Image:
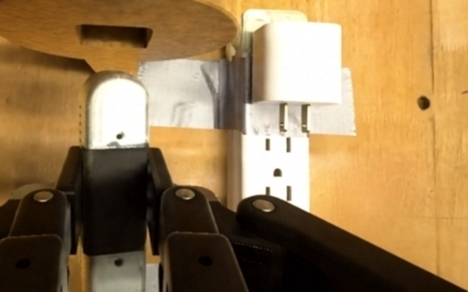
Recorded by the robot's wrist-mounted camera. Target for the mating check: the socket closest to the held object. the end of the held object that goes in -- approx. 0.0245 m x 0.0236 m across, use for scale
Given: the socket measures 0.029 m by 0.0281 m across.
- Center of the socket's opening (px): x=113, y=37
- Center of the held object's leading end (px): x=113, y=70
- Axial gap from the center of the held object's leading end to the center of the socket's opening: 13.7 mm
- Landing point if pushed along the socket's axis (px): x=114, y=33
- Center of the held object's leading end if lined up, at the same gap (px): x=112, y=72

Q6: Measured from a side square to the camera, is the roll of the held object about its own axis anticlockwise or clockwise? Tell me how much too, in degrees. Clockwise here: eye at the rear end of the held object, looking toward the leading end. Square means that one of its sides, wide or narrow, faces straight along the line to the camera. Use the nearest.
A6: Clockwise, 10 degrees

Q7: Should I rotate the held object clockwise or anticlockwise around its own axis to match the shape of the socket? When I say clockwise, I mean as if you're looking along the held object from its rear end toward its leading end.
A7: Anticlockwise

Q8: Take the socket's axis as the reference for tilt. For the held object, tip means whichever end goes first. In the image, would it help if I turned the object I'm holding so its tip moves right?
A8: Yes

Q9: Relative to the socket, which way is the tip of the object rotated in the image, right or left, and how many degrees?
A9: Left, 2 degrees

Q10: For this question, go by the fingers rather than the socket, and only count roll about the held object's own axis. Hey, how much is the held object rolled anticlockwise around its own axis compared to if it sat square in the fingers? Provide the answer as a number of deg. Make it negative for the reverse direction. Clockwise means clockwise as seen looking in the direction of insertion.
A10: -10

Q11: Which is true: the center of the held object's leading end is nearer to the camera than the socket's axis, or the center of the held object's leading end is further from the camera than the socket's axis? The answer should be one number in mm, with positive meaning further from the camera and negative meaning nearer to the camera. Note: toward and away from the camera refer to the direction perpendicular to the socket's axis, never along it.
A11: -5.3

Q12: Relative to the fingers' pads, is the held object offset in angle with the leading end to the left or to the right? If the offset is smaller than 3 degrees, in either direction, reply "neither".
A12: neither

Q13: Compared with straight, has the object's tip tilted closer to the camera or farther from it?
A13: Closer to the camera.

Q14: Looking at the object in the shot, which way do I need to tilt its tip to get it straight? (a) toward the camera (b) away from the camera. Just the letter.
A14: b
